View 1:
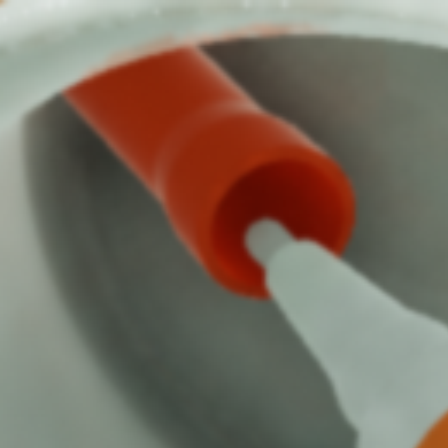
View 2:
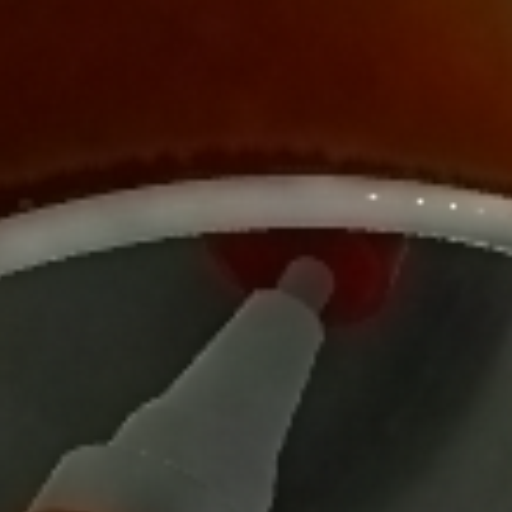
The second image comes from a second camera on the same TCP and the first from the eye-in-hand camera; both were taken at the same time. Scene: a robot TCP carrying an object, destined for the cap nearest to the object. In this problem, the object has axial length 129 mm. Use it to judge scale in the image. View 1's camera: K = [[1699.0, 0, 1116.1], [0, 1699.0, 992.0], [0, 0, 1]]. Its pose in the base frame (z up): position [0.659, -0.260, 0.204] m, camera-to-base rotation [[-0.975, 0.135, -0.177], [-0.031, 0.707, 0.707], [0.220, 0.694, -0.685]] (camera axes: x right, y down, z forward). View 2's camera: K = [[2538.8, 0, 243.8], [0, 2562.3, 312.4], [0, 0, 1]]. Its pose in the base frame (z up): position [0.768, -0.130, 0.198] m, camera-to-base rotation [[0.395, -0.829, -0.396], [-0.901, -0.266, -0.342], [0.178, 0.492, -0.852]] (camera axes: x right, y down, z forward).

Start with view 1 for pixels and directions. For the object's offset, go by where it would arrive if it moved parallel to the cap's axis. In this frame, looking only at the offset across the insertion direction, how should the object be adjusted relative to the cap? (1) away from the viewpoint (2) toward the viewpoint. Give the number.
1
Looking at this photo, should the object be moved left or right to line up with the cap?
It should be moved right.
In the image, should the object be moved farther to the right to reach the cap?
Yes
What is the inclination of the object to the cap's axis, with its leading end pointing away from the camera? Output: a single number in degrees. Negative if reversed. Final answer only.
-4
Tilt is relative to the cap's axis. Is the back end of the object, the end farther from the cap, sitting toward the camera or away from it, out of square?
Away from it
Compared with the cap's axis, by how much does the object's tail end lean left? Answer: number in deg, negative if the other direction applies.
0
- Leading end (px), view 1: [258, 232]
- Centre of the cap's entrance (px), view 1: [279, 225]
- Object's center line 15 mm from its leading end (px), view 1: [367, 343]
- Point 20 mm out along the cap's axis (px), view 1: [414, 363]
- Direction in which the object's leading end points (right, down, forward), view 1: [-0.70, -0.70, 0.12]
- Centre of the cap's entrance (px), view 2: [294, 258]
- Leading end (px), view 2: [316, 268]
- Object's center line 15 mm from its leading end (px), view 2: [225, 419]
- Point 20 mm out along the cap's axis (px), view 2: [188, 465]
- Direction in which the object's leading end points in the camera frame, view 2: [0.45, -0.72, 0.53]
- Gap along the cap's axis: 1.6 mm
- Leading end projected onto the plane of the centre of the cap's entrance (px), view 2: [324, 253]
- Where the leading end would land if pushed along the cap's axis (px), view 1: [248, 221]
